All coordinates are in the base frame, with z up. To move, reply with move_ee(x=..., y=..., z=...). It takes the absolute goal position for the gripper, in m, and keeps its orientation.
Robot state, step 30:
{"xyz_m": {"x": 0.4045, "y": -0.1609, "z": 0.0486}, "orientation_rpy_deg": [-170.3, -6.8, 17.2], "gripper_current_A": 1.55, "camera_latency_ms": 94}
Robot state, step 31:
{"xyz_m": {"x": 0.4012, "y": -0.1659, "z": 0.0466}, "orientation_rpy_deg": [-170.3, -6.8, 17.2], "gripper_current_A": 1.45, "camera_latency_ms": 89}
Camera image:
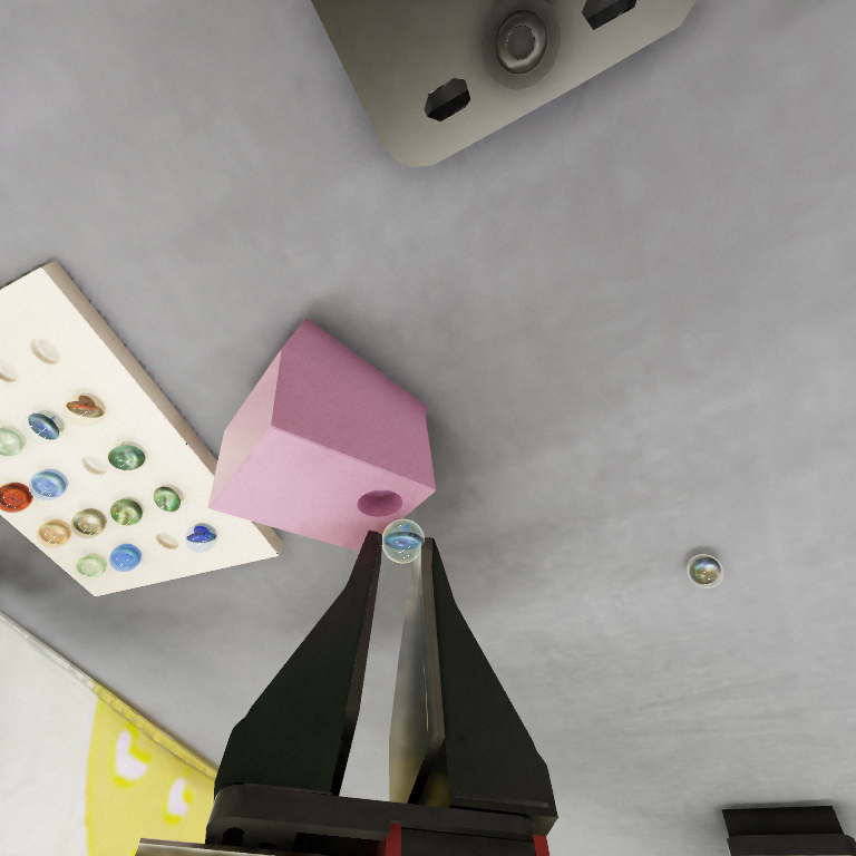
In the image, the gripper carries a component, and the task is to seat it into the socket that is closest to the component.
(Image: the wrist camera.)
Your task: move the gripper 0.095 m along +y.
move_ee(x=0.4012, y=-0.0709, z=0.0466)
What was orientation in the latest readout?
[-170.3, -6.8, 17.2]
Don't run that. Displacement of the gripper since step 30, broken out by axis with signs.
{"x": -0.0033, "y": -0.0050, "z": -0.0020}
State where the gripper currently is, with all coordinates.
{"x": 0.4012, "y": -0.1659, "z": 0.0466}
